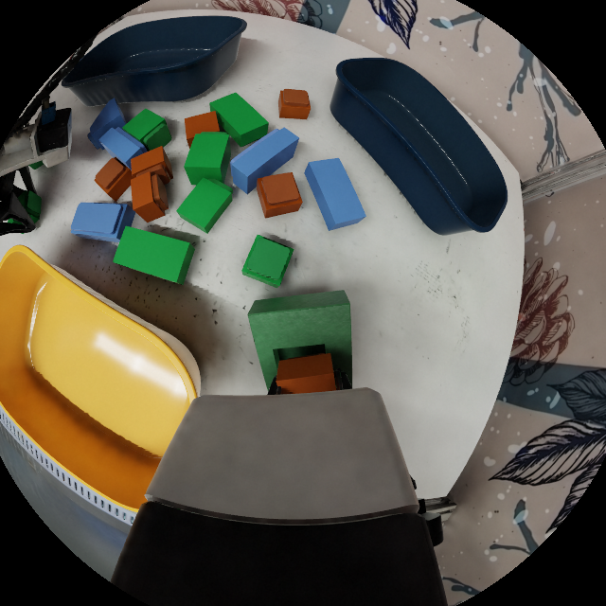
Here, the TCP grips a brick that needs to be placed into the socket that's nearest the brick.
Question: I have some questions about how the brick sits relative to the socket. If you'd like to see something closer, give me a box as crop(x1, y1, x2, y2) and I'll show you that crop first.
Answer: crop(250, 320, 360, 430)
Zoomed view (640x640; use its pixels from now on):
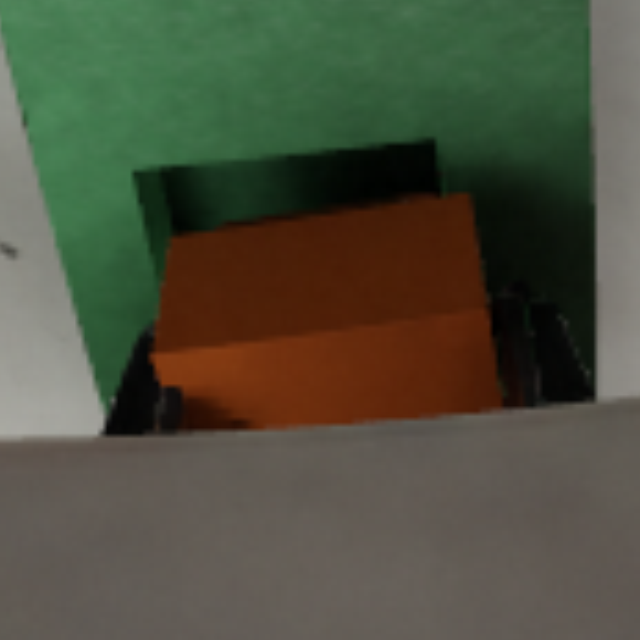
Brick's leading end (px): (344, 298)
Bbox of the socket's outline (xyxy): [131, 138, 460, 395]
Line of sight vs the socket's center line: 38°
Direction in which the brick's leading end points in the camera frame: [0.01, -0.39, 0.92]
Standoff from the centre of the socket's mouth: 3.6 mm
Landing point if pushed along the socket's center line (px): (343, 279)
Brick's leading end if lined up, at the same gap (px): (303, 296)

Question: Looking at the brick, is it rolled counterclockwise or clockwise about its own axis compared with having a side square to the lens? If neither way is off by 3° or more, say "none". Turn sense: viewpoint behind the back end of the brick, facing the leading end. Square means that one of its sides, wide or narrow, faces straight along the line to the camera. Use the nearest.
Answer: Counterclockwise

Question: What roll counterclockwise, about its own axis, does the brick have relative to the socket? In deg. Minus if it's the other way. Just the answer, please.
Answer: 4

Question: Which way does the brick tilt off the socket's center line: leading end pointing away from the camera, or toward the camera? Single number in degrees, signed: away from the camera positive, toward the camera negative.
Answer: -1

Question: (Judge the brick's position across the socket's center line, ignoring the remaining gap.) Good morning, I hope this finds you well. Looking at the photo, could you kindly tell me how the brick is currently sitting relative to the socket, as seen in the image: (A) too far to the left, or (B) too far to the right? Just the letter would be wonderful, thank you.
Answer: B

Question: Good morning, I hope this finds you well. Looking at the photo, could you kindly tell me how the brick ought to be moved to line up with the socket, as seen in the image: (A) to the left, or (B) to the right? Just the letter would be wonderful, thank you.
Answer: A

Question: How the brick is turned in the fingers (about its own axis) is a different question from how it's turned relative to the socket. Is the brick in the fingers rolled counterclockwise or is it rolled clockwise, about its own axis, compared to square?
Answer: Counterclockwise
